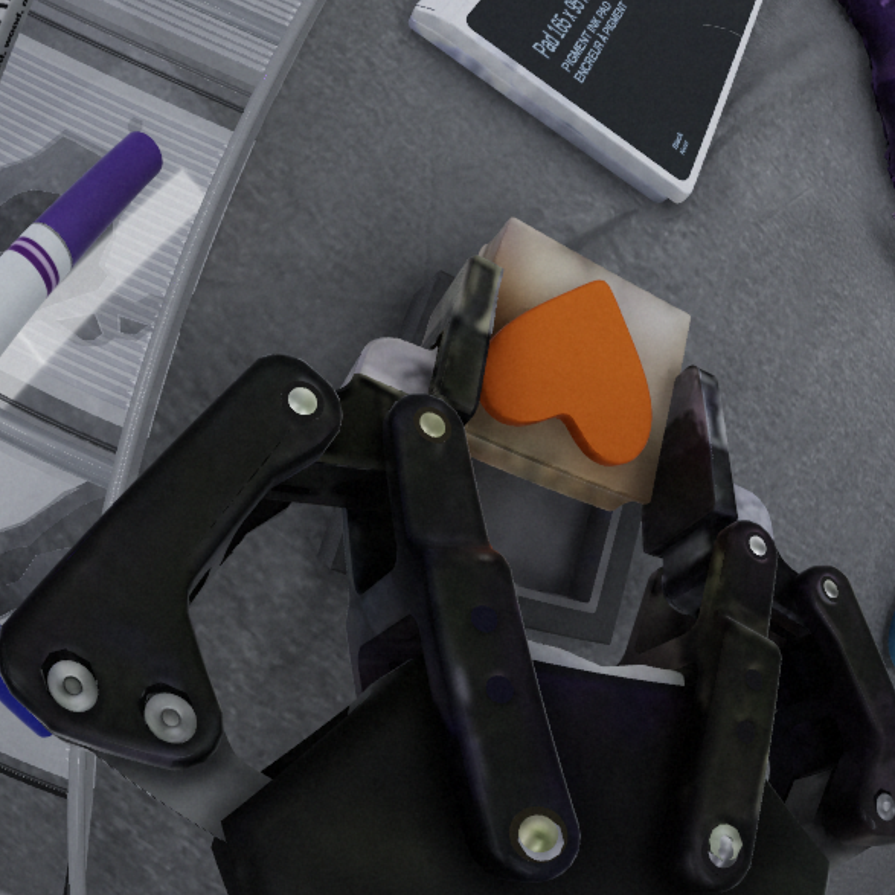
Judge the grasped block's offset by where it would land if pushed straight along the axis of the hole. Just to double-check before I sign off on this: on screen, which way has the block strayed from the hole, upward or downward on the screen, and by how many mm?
Upward, 27.4 mm

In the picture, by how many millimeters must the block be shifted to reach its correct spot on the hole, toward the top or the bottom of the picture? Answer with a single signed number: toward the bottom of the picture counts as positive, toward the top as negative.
+27.4 mm

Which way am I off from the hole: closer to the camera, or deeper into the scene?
Closer to the camera.

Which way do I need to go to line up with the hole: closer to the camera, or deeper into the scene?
Deeper into the scene.

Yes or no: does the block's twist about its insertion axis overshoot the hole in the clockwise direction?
Yes

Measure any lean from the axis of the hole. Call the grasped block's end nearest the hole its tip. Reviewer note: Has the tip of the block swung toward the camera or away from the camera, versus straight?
The tip has swung 3° toward the camera.

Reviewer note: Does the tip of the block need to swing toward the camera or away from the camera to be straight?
The tip needs to swing 3° away from the camera.

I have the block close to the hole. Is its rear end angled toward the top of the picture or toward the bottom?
Top
